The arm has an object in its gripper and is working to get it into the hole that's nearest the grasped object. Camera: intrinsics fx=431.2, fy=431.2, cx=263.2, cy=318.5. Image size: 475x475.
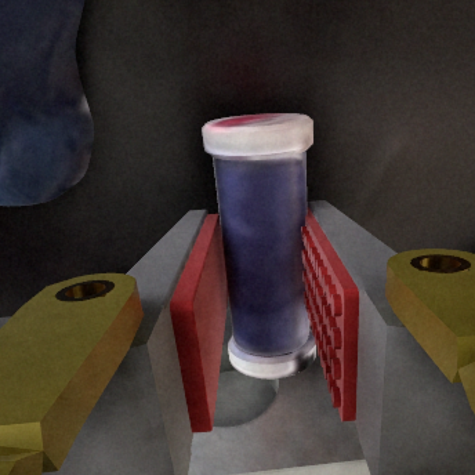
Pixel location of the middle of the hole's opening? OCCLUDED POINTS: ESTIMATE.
(227,383)
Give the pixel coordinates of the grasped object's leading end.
(272,356)
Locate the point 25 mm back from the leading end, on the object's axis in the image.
(267,271)
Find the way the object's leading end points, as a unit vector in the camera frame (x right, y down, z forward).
[0.06, 0.85, 0.53]
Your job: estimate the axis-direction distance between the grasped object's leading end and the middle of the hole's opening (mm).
4.4
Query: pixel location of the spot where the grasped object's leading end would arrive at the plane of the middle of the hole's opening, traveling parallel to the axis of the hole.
(273,364)
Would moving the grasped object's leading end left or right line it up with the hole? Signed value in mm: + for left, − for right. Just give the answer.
13.0
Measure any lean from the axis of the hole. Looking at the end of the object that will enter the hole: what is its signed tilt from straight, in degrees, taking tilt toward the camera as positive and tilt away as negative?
21°
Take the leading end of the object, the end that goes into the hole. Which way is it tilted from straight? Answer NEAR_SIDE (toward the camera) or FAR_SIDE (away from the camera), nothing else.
NEAR_SIDE
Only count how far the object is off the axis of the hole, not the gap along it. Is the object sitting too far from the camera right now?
Yes
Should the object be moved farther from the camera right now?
No
